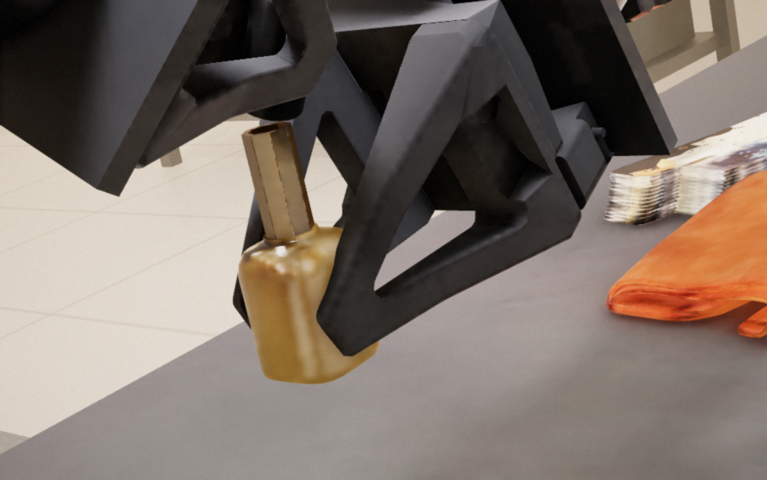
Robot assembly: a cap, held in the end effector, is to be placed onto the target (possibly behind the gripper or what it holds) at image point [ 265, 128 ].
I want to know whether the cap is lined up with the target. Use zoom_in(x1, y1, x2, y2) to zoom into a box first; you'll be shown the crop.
zoom_in(170, 0, 360, 190)
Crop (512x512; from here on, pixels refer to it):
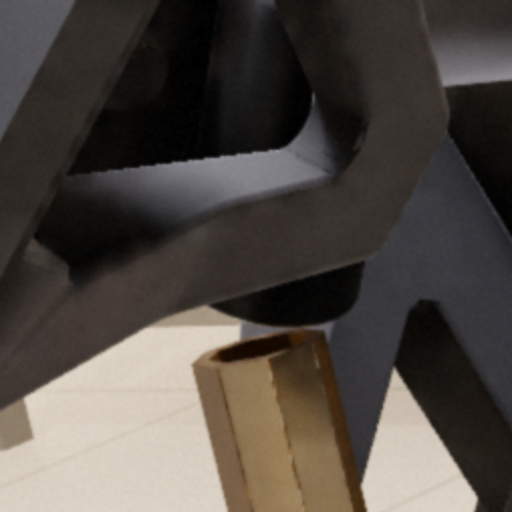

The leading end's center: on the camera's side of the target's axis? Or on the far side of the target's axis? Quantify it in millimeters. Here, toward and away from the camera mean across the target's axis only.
0 mm

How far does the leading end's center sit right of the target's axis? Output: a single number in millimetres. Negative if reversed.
2

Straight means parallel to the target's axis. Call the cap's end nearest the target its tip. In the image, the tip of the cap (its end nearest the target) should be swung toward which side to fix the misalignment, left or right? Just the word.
right

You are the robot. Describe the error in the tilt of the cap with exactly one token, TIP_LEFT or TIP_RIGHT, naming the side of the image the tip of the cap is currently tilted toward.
TIP_LEFT

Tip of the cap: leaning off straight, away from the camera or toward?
Away

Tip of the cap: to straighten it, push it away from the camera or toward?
Toward

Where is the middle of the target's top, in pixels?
(257, 347)

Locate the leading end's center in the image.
(267, 288)

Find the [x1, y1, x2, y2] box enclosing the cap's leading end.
[176, 245, 357, 332]

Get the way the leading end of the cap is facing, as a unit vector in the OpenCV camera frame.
[-0.19, 0.84, 0.52]

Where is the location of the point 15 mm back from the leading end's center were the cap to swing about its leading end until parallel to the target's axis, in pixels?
(228, 118)

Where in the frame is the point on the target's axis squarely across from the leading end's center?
(245, 294)

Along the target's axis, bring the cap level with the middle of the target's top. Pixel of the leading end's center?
(279, 341)

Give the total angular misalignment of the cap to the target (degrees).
27 degrees
